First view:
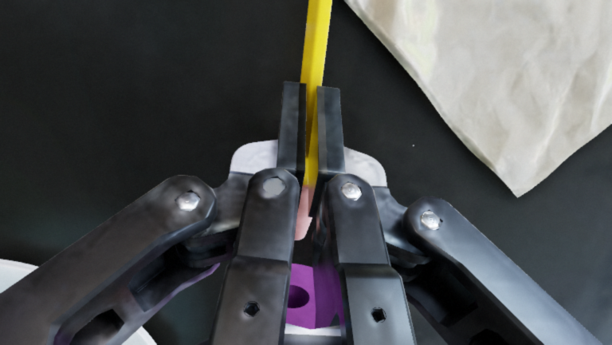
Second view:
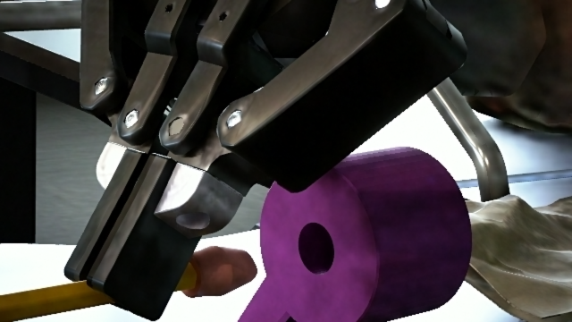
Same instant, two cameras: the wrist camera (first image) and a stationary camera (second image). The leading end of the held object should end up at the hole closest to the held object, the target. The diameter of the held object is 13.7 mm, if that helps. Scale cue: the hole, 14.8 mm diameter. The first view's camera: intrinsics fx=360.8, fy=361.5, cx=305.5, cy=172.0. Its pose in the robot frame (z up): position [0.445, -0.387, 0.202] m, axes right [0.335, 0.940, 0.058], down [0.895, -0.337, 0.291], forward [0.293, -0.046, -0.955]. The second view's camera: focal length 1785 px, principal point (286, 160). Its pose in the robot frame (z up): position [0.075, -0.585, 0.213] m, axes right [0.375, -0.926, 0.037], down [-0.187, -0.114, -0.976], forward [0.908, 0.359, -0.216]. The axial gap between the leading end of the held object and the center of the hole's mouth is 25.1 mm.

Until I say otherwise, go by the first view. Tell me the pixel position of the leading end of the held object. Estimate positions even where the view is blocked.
(293, 237)
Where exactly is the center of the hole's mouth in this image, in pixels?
(290, 295)
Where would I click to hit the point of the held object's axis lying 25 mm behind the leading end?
(300, 174)
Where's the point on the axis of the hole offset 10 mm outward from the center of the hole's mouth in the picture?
(293, 273)
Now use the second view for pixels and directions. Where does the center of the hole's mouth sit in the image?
(316, 248)
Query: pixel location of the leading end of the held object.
(252, 264)
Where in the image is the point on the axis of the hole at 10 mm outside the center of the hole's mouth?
(289, 254)
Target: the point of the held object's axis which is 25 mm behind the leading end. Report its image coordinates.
(179, 277)
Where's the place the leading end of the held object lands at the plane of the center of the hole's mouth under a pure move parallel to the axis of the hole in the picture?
(319, 250)
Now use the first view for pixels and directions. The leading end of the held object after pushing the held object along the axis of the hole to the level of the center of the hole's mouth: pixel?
(286, 295)
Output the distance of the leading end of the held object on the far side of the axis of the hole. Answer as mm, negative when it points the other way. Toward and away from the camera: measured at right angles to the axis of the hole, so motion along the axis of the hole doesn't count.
0
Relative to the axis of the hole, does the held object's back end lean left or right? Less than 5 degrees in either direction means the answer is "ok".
ok
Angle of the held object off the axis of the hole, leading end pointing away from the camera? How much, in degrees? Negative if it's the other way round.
1
